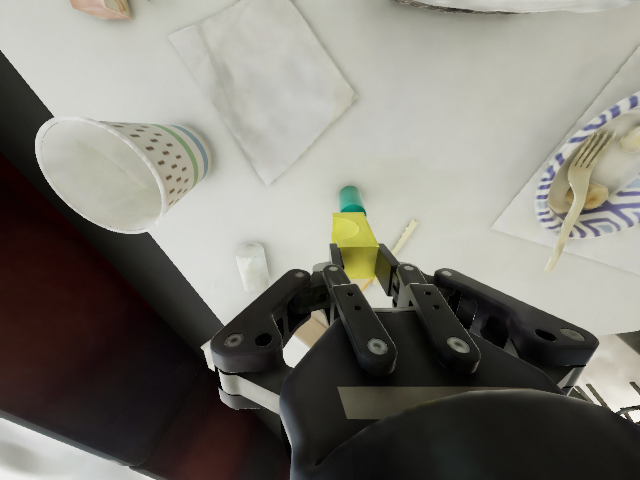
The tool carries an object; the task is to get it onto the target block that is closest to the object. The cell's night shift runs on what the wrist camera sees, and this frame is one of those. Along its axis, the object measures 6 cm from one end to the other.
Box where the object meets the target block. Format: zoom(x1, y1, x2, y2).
zoom(290, 180, 390, 280)
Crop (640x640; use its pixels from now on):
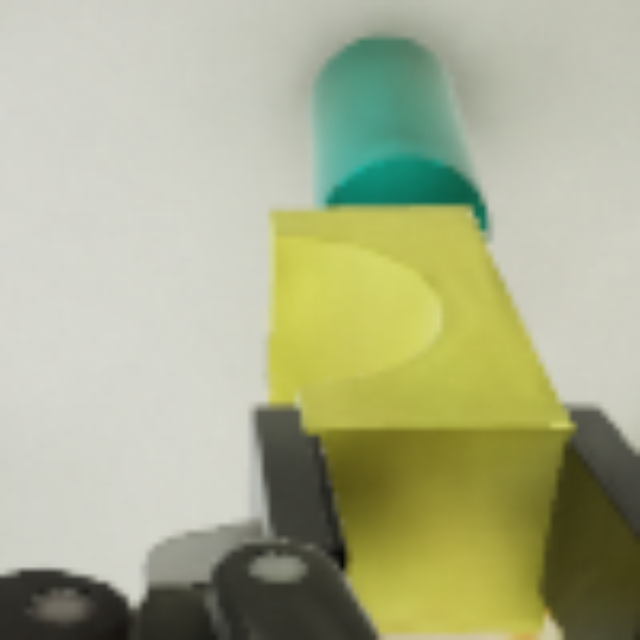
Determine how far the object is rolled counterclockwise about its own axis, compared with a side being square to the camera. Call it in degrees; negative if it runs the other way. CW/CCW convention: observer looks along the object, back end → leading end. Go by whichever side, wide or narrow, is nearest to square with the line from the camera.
-17
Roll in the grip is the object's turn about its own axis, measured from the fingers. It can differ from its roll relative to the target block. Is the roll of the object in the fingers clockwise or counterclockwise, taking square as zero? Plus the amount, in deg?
1° counterclockwise
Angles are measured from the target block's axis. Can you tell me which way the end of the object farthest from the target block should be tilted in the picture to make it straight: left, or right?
Left
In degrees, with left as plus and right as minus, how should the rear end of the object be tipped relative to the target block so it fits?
+4°
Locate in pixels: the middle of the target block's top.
(402, 238)
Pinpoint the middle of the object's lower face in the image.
(363, 296)
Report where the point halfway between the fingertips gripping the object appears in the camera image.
(415, 489)
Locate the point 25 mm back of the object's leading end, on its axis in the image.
(386, 379)
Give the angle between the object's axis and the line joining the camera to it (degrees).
28
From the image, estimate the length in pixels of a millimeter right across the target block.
6.3
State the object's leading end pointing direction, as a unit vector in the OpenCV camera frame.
[-0.02, -0.51, 0.86]
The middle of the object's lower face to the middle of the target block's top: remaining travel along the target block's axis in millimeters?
19.2 mm
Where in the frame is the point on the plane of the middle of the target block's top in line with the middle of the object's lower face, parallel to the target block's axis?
(357, 239)
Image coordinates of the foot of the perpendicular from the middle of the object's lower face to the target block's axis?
(412, 294)
